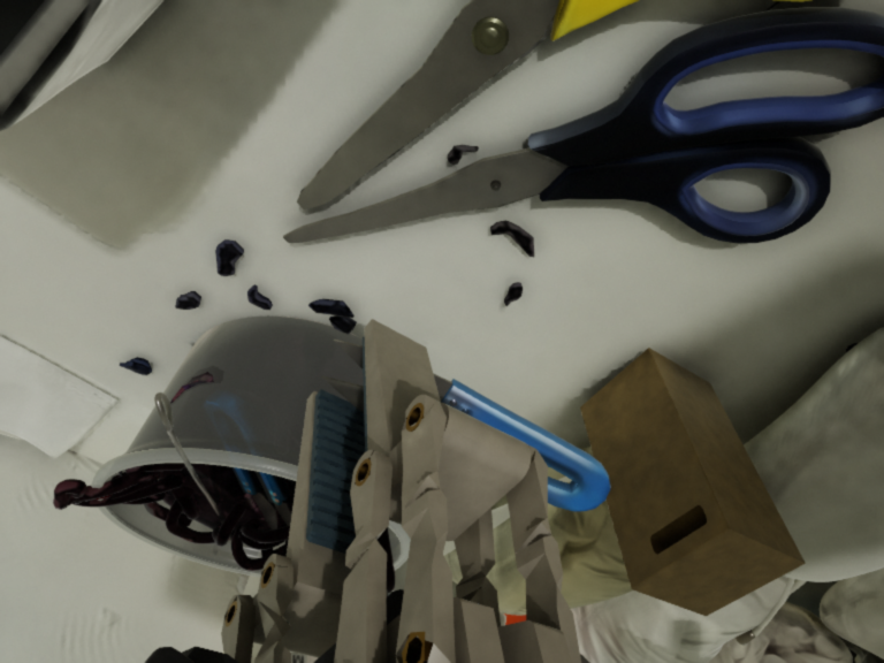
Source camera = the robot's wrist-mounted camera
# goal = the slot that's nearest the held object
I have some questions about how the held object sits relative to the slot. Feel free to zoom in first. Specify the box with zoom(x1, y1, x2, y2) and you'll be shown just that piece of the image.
zoom(510, 373, 800, 663)
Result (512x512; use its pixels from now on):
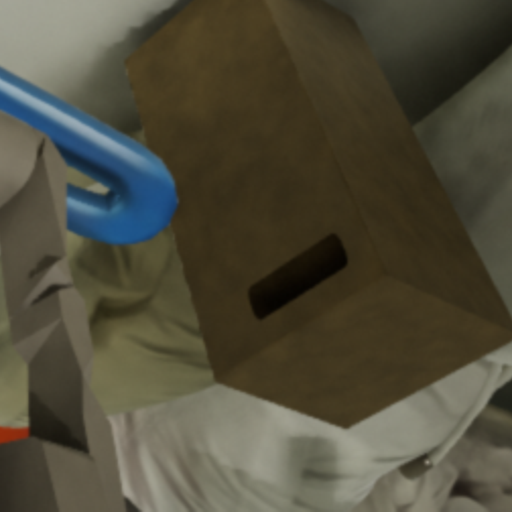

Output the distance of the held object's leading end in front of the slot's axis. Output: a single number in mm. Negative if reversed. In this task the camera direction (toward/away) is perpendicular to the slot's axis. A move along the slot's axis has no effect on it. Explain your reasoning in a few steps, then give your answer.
Leading end at (166, 219), slot at (296, 277)
Gap along the axis ≈ 34.5 mm
Pushed straight in, it lands at (285, 271)
Its miss has a component of 11.7 px away from the viewer
Scale that way ≈ 3.92 px/mm
Offset = 11.7 / 3.92 = 3.0 mm
Answer: -3.0

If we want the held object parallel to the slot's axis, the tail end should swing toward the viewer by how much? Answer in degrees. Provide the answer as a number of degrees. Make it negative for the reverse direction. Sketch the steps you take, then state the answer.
Leading end at (166, 219)
20 mm back along its center line: (83, 176)
If it were straight, that would be at (89, 186)
The difference has a component of 11.0 px away from the viewer
At about 3.27 px/mm, that's 11.0 / 3.27 = 3.4 mm
Its tail end leans asin(3.4 / 20) = 10° that way, so its leading end points toward the viewer
Answer: 10

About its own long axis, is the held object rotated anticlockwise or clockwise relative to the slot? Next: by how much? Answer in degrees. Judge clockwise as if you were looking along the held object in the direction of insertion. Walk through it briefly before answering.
Across its leading end, its midline runs from (149, 237) to (182, 201)
Matched to the slot, that would run from (148, 233) to (183, 205)
So it's rolled about 11° anticlockwise
Answer: 11° anticlockwise

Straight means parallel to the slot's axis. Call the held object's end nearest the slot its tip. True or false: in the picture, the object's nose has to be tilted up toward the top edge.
True

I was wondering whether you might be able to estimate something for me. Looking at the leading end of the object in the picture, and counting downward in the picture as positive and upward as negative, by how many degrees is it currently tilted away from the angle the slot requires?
+4°

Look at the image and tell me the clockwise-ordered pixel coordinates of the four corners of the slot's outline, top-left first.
(245, 289), (336, 230), (350, 263), (256, 323)

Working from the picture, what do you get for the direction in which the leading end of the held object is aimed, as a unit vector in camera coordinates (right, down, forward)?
[0.85, 0.47, 0.21]

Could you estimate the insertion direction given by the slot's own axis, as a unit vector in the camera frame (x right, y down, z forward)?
[0.83, 0.42, 0.38]

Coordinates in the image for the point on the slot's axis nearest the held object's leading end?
(175, 225)
